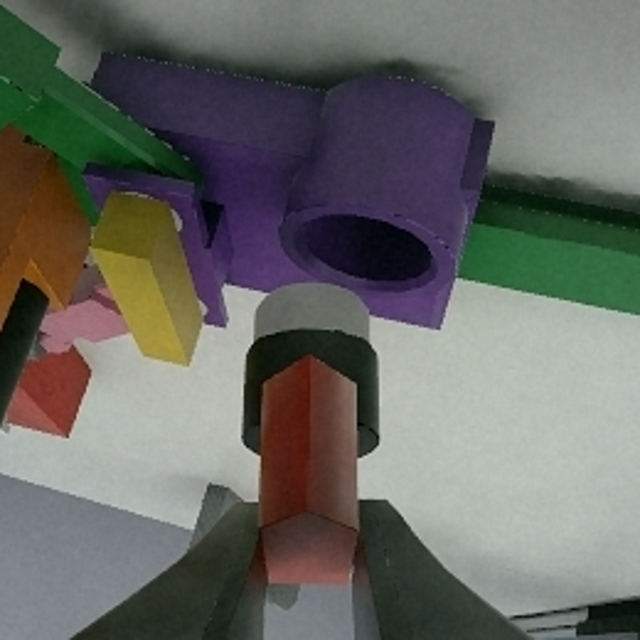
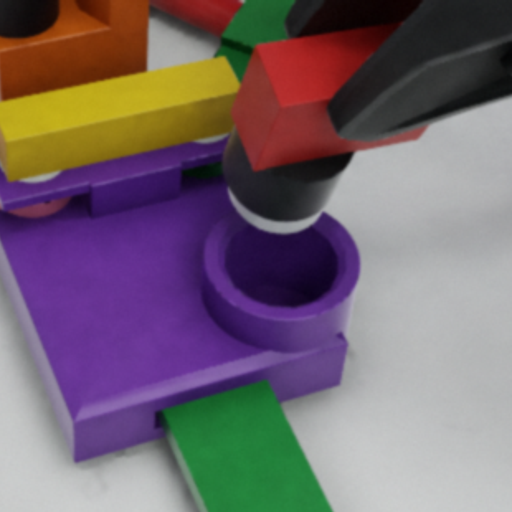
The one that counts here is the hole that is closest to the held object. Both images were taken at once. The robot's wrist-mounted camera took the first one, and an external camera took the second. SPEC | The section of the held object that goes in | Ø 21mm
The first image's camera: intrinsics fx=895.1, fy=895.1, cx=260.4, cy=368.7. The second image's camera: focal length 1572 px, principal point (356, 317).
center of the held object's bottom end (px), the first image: (312, 307)
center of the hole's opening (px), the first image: (364, 255)
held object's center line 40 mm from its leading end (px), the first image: (309, 519)
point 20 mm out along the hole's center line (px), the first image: (339, 351)
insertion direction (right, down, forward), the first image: [0.27, -0.90, 0.33]
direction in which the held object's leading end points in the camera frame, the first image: [0.04, -0.91, 0.42]
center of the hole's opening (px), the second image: (282, 257)
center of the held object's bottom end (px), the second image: (274, 194)
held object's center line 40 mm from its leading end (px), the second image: (323, 88)
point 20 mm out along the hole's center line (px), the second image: (290, 194)
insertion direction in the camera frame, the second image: [-0.12, 0.61, 0.78]
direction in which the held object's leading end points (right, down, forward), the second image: [-0.28, 0.44, 0.86]
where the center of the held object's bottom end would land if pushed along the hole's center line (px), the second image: (269, 234)
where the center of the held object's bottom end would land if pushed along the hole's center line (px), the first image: (328, 248)

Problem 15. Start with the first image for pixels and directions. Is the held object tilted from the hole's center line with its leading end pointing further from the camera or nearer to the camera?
further

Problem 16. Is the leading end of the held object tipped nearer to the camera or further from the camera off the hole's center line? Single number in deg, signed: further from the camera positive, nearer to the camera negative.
+5

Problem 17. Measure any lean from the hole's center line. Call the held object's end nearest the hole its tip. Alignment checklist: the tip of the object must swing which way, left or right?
right

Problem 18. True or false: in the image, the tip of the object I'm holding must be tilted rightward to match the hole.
True

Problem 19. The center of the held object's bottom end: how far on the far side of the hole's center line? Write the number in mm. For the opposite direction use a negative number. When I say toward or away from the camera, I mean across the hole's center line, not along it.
+1

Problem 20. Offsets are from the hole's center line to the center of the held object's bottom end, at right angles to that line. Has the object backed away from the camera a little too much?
Yes

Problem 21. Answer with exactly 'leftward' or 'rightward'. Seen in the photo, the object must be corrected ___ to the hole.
rightward

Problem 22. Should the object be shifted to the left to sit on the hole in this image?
No
